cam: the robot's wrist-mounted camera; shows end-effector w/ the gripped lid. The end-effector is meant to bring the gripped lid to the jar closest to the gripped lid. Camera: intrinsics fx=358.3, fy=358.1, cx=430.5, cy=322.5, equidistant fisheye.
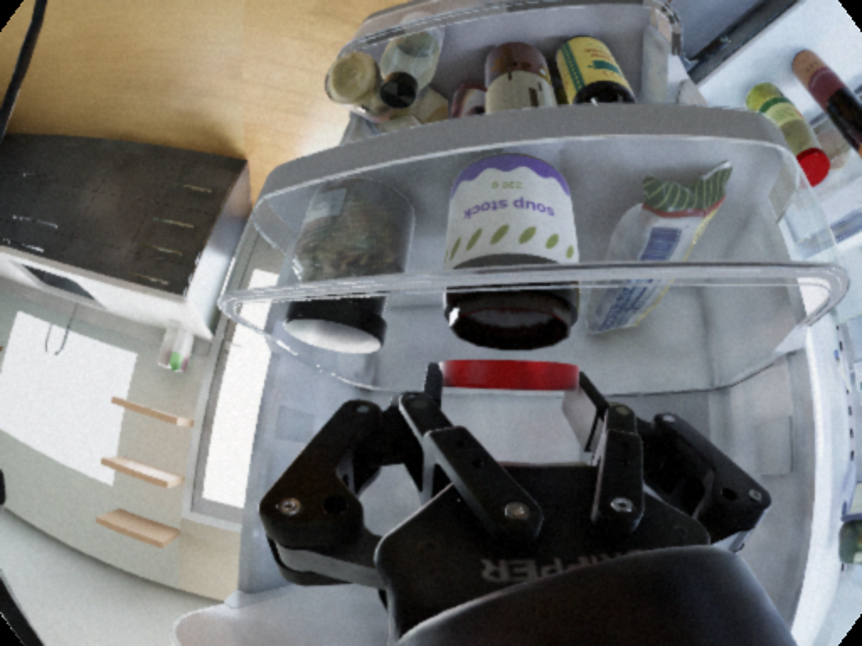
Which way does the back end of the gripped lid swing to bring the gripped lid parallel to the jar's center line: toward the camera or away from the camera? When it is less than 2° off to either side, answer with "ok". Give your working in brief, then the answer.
If it were straight, the gripped lid would be seen about 75° from end-on
It's seen about 86° from end-on
Its back end leans 86 - 75 = 11° away from the camera, so its leading end points toward the camera
So: toward
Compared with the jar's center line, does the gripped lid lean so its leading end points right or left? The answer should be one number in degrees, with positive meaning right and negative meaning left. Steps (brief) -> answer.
Leading end at [509, 365]
10 mm back along its center line: [508, 387]
If it were straight, that would be at [507, 387]
The difference has a component of 0.5 px right
At about 2.21 px/mm, that's 0.5 / 2.21 = 0.2 mm
Its back end leans asin(0.2 / 10) = 1° that way, so its leading end points left
So: -1
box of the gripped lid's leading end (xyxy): [438, 359, 579, 370]
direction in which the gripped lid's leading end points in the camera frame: [0.06, -0.98, 0.18]
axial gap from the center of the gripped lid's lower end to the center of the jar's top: 15.8 mm
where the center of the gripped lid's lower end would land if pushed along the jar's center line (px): [510, 333]
